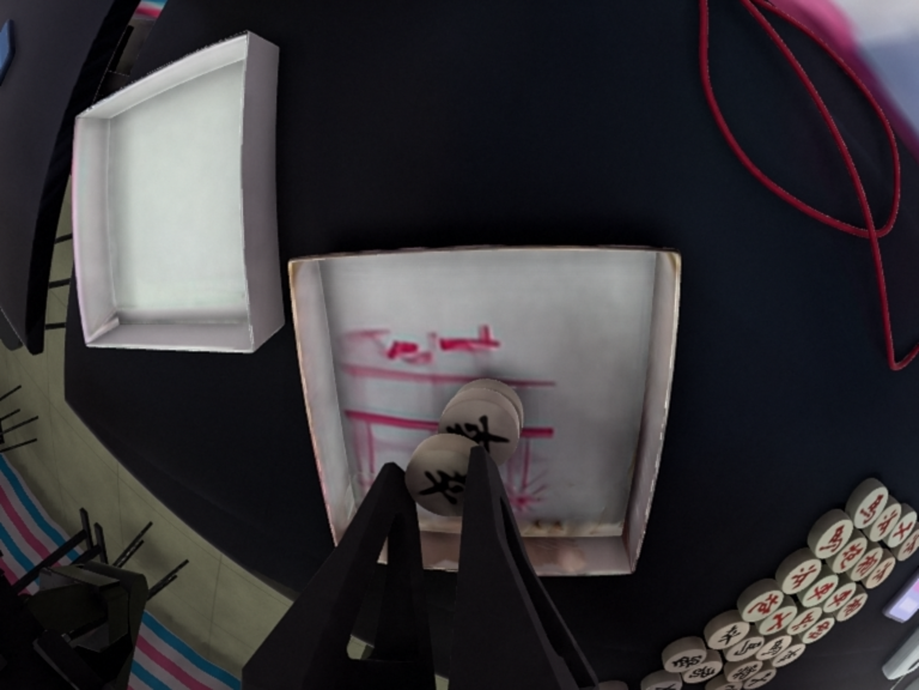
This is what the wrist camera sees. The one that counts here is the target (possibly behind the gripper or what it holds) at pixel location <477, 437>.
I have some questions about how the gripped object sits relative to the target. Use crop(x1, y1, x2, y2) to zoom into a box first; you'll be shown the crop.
crop(380, 360, 570, 550)
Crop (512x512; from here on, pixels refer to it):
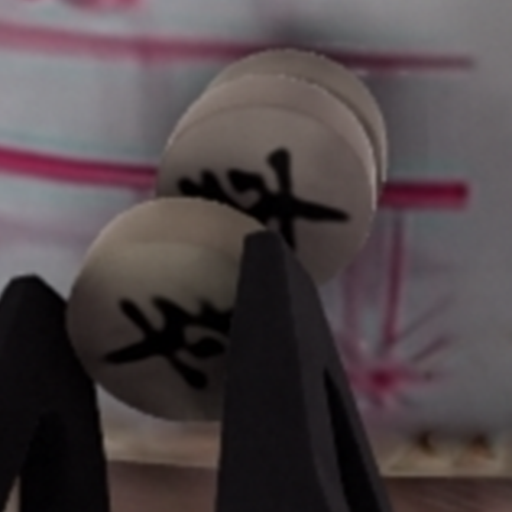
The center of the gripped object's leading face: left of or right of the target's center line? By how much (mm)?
Left, 5.1 mm
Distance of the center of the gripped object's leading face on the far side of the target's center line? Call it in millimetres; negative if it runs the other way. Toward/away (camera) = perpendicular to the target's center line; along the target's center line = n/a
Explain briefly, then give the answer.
Leading end at (193, 288), target at (262, 206)
Gap along the axis ≈ 3.3 mm
Pushed straight on, it lands at (198, 275)
Its miss has a component of 83.2 px away from the camera
Scale that way ≈ 7.11 px/mm
Offset = 83.2 / 7.11 = 11.7 mm
=> 11.7
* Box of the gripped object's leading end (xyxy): [87, 194, 301, 373]
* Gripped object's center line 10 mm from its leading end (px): (176, 336)
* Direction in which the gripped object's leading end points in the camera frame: [0.17, -0.30, 0.94]
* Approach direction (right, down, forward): [0.15, -0.25, 0.96]
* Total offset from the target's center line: 12.8 mm
